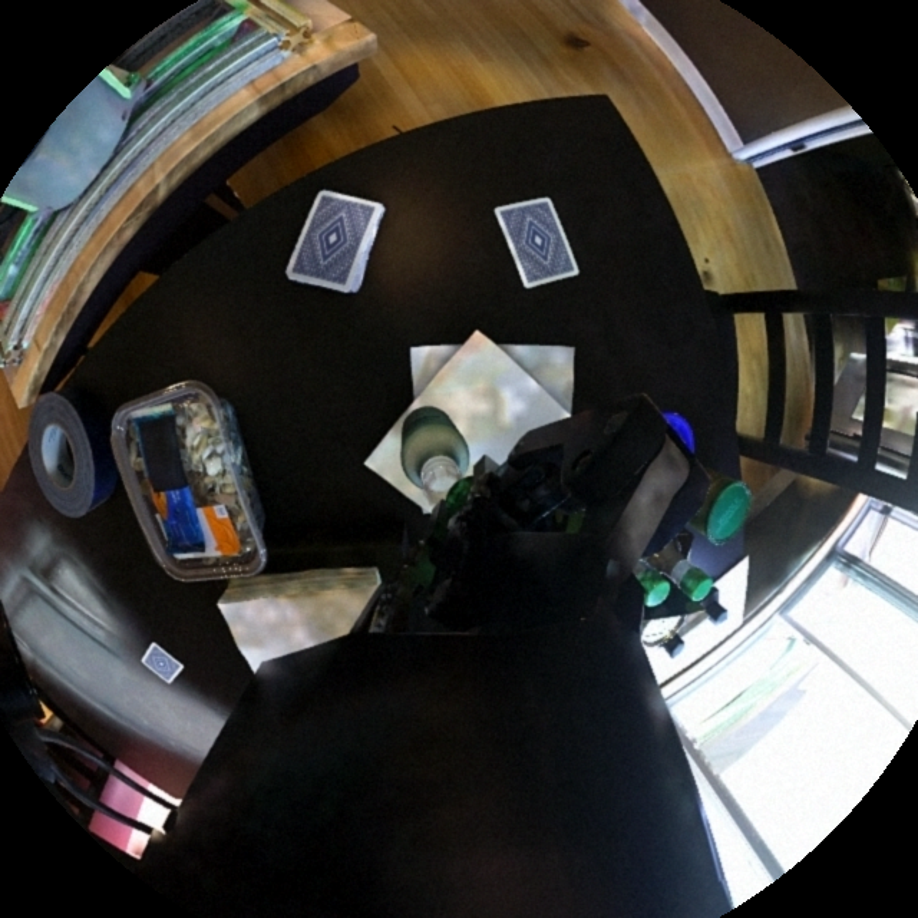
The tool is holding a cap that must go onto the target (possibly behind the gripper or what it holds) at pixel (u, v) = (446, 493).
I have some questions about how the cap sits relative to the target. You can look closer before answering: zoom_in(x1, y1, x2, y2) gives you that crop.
zoom_in(380, 410, 530, 560)
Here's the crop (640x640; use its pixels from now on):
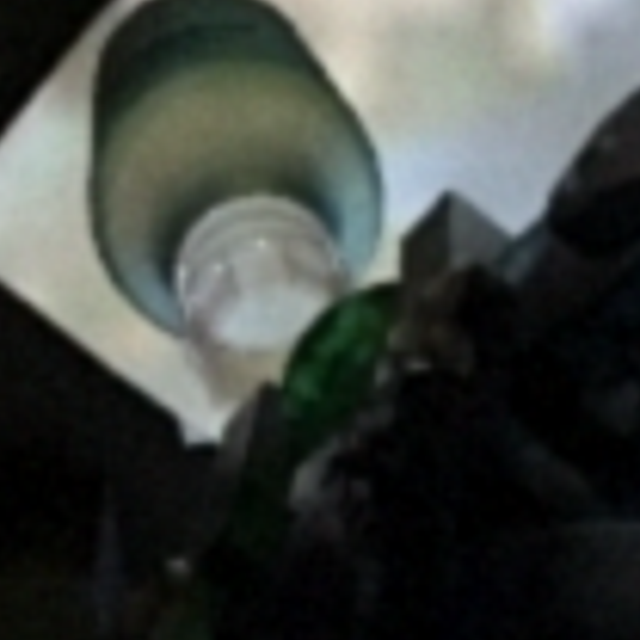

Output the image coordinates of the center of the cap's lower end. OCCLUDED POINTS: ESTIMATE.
(395, 376)

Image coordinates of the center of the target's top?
(283, 358)

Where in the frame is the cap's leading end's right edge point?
(504, 333)

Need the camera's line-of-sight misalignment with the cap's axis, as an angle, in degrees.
38 degrees

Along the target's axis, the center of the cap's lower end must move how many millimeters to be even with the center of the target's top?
20.6 mm

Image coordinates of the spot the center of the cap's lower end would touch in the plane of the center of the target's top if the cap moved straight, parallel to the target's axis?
(364, 310)

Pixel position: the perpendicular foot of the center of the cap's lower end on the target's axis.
(304, 429)

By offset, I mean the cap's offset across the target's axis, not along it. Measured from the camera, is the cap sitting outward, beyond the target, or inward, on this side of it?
Inward

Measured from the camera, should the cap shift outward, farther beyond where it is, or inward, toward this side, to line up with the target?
Outward

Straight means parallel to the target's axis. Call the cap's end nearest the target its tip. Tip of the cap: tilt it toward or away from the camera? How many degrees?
Away, 13°

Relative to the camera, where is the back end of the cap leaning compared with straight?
Away from the camera
